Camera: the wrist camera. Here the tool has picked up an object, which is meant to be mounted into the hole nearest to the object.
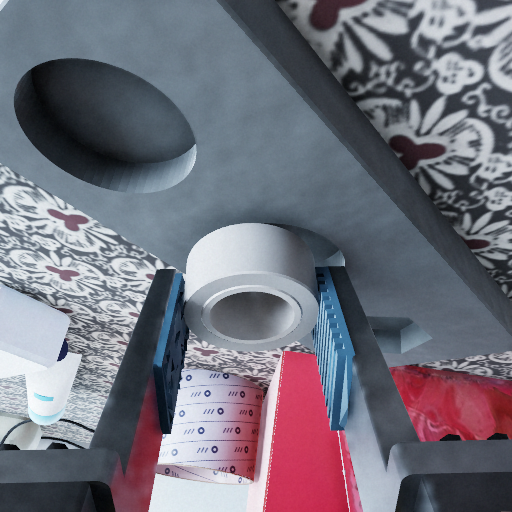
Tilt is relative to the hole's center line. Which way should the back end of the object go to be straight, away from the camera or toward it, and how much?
Away from the camera, 10.9 degrees.

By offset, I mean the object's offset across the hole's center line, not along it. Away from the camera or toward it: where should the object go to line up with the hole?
Away from it

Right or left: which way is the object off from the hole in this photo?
It's off to the left.

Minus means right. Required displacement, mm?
-8 mm

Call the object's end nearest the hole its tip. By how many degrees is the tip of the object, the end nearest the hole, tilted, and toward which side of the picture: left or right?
7.3° to the left
